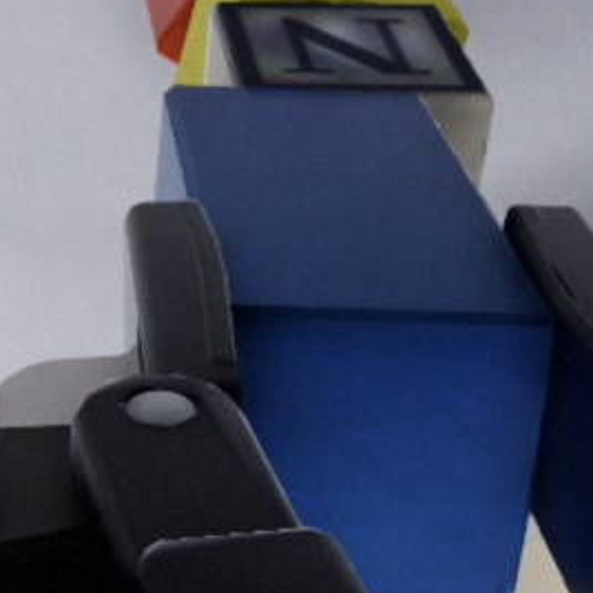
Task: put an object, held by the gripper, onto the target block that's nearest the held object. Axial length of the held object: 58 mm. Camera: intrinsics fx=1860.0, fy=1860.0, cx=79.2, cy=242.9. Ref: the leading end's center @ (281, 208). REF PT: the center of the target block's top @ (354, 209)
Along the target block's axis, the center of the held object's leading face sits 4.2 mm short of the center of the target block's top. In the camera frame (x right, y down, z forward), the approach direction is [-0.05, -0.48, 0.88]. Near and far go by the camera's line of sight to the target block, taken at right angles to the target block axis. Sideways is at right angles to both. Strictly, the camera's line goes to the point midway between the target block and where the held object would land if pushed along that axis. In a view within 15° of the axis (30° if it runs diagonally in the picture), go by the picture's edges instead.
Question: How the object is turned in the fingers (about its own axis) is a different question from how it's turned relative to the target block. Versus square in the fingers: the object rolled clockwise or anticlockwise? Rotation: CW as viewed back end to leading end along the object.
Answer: clockwise
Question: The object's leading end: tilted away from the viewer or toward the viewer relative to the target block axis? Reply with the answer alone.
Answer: away
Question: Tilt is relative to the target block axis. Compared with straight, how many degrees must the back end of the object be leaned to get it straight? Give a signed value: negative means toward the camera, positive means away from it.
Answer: +5°
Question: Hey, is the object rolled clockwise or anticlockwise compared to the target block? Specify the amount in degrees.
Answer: clockwise, 1°
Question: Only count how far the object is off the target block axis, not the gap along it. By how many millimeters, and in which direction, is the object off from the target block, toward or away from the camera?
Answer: 5.7 mm toward the camera
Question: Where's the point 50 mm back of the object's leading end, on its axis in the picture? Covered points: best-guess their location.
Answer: (354, 421)
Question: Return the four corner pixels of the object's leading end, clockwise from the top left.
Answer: (160, 81), (425, 92), (394, 327), (143, 319)
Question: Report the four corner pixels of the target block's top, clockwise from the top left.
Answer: (238, 89), (498, 94), (461, 320), (217, 317)
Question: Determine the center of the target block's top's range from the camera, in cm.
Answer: 21.9 cm
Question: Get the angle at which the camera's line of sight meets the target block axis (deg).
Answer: 30°
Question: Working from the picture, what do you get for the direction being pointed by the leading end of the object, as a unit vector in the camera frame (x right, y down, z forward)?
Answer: [-0.03, -0.40, 0.92]
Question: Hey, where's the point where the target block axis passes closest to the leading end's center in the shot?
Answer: (360, 226)
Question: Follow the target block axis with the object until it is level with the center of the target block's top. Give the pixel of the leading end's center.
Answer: (275, 191)
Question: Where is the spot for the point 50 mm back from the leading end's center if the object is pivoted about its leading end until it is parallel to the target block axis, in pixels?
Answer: (363, 465)
